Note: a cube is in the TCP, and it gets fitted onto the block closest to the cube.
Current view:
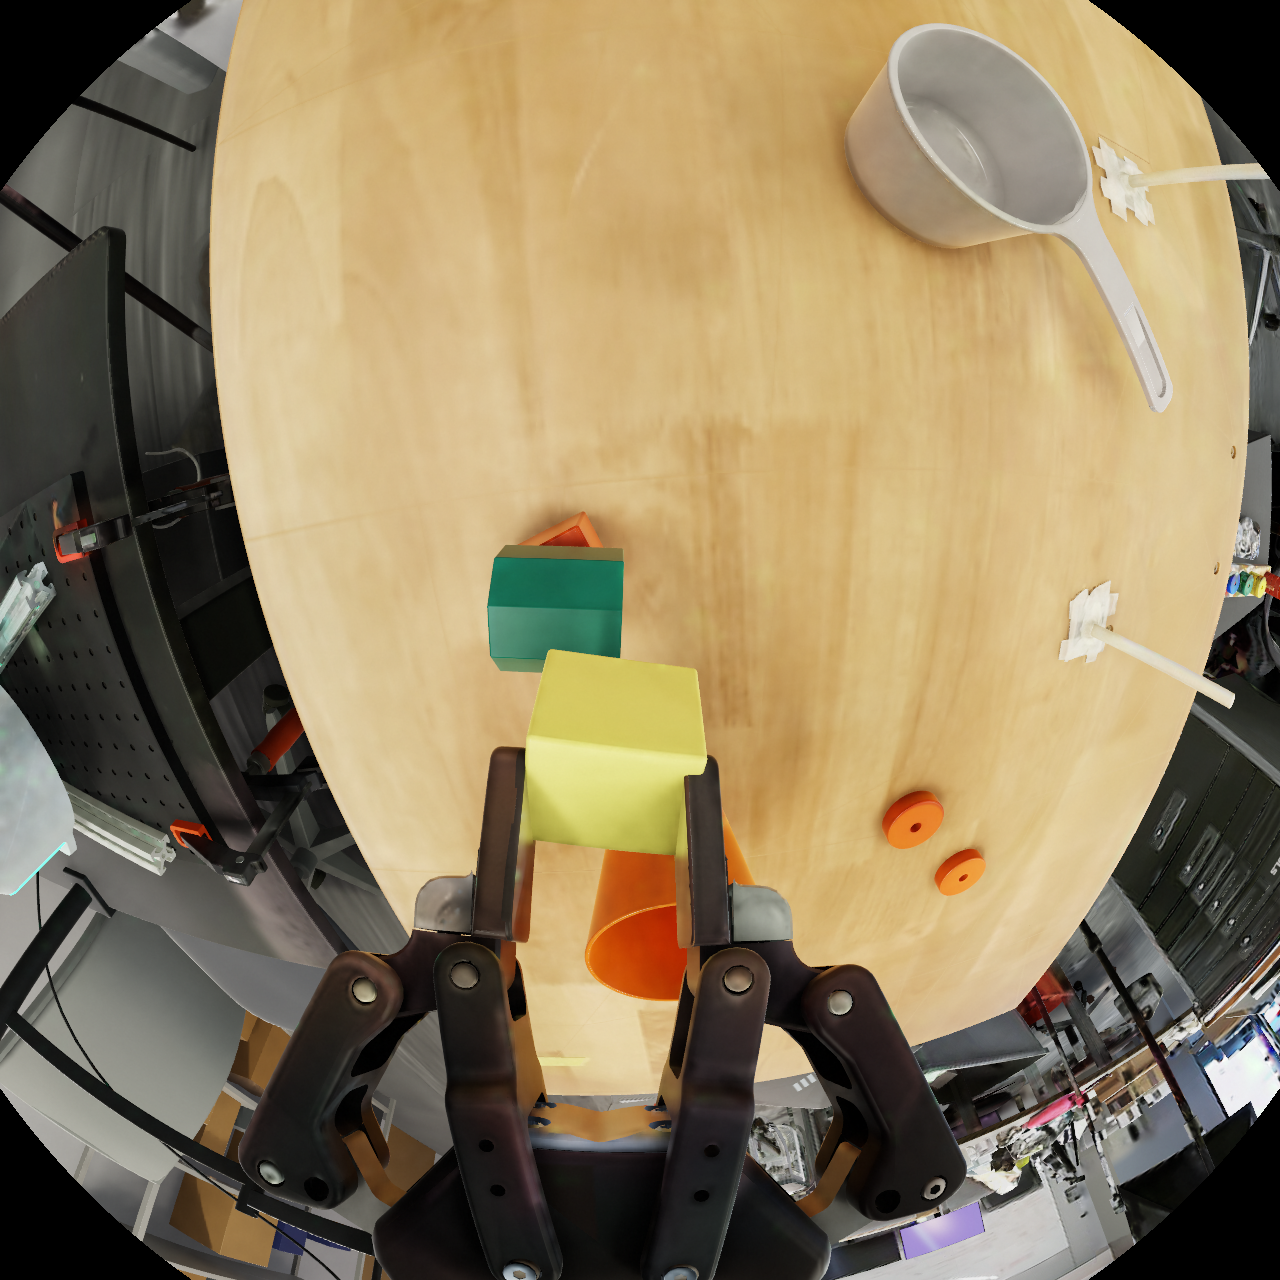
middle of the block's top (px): (554, 635)
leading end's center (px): (614, 712)
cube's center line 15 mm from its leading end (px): (612, 750)
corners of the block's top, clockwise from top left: (486, 603), (623, 609), (620, 665), (489, 658)
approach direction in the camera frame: [-0.03, -0.40, 0.91]
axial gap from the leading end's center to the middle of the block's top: 28.3 mm
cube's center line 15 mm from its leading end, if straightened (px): (613, 748)
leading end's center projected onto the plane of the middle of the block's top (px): (615, 660)
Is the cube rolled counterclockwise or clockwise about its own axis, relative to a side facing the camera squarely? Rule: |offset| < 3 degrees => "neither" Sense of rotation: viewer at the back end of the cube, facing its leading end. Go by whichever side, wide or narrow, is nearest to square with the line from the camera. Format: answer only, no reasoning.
clockwise
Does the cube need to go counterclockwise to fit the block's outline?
Yes
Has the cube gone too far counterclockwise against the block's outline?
No
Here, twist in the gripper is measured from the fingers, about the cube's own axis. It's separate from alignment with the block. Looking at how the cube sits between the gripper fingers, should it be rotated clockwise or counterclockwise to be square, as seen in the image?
Counterclockwise
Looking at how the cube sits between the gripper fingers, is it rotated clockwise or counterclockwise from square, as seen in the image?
Clockwise
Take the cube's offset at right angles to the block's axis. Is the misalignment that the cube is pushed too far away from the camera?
Yes
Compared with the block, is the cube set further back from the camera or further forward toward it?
Further back
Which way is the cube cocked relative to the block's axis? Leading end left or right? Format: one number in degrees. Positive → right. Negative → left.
0
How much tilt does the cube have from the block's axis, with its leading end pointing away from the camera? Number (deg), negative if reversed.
-2
